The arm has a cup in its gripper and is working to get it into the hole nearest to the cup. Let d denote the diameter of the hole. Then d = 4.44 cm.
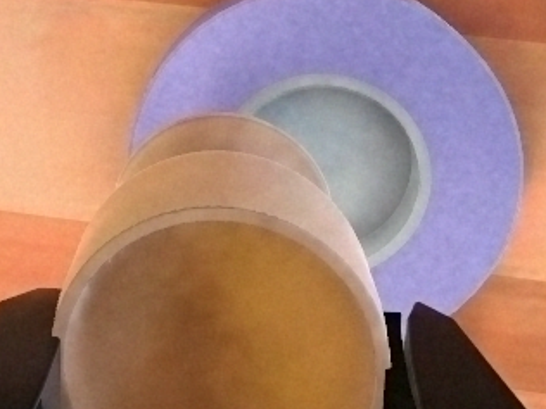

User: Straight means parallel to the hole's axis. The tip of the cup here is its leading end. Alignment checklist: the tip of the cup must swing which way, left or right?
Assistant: right

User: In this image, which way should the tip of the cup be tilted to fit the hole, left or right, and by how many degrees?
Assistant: Right, 1.6 degrees

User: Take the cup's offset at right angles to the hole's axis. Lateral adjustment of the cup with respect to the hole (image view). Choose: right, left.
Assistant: Right

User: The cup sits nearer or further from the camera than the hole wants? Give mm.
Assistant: Nearer, 6 mm.
